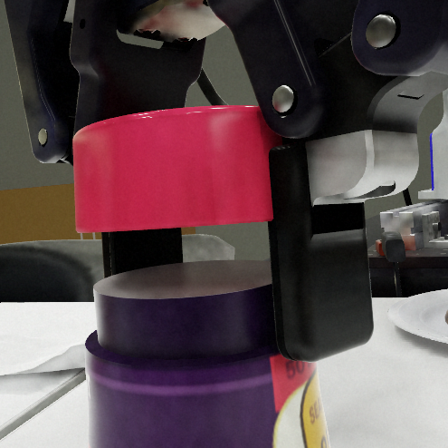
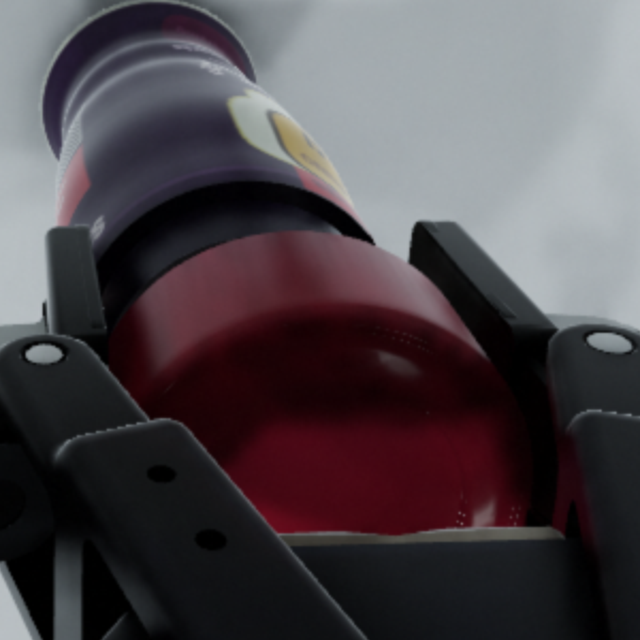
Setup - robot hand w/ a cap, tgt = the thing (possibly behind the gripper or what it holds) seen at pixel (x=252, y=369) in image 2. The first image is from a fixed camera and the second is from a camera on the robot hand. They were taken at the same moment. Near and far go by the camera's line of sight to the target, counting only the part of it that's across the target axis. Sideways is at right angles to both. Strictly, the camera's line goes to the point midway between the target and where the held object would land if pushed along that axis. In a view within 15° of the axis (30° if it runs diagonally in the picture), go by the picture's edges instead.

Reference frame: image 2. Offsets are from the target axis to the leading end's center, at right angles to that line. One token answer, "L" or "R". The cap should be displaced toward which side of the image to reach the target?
L

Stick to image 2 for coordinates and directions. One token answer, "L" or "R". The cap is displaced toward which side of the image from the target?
R

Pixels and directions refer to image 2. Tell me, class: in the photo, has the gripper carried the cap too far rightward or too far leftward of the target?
It has carried it too far rightward.

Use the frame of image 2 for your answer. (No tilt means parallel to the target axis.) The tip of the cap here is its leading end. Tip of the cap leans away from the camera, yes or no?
Yes

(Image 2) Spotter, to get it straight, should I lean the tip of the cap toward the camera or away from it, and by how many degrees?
Toward the camera, 4.2°
